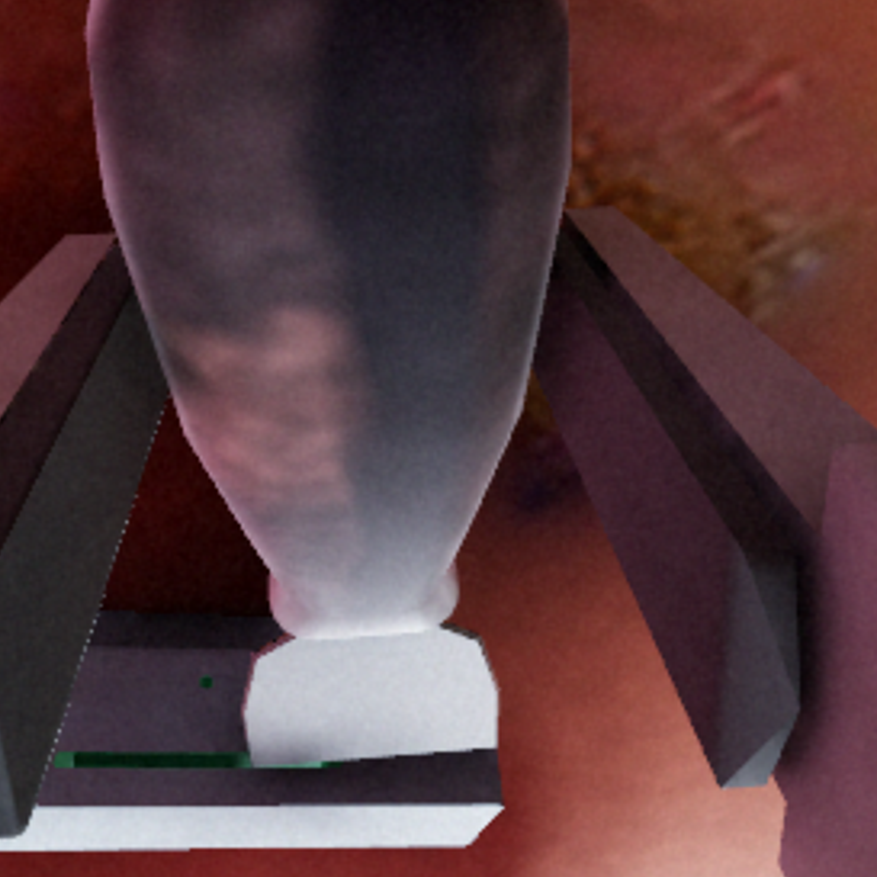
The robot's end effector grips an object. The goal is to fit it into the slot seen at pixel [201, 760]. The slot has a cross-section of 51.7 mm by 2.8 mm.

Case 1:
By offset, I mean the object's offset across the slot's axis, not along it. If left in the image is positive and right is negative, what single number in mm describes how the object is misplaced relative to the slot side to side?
-32.2 mm
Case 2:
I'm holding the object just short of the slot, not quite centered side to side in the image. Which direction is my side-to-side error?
Rightward.
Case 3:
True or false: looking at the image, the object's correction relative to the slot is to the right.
False
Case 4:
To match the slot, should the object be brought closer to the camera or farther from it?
Closer
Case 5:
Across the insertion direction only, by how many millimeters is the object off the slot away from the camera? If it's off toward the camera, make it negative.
+11.0 mm
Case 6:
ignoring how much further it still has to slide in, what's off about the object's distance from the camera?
it's too far
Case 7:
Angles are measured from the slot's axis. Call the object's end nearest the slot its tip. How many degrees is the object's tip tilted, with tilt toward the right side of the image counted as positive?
9°
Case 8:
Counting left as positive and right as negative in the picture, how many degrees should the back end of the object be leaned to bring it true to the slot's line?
-9°
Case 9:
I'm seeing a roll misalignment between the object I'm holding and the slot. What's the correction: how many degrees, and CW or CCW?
2° CW
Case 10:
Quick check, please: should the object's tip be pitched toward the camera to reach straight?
Yes
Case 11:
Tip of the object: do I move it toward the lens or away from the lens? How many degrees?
Toward the lens, 9°
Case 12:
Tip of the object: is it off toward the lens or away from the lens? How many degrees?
Away from the lens, 9°
